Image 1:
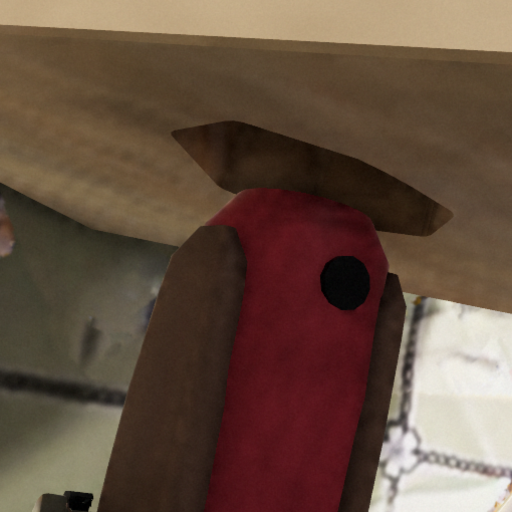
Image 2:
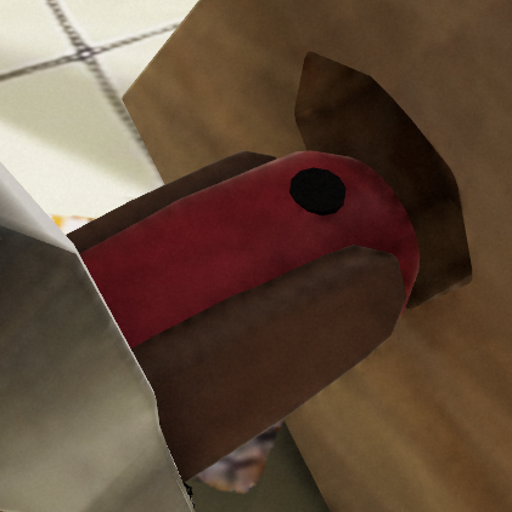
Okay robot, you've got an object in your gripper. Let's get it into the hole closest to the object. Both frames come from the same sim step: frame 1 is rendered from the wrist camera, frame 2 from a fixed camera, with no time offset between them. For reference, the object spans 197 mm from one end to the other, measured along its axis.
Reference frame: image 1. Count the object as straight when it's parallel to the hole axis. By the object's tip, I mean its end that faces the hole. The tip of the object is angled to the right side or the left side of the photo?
It is angled to the left side.
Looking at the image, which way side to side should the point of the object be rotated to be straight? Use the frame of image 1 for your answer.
Right
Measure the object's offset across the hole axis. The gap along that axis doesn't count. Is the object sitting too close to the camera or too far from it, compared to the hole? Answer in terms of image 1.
Too far
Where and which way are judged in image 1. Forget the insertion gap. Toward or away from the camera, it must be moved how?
Toward the camera
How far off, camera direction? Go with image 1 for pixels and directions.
4.3 mm too far from the camera.
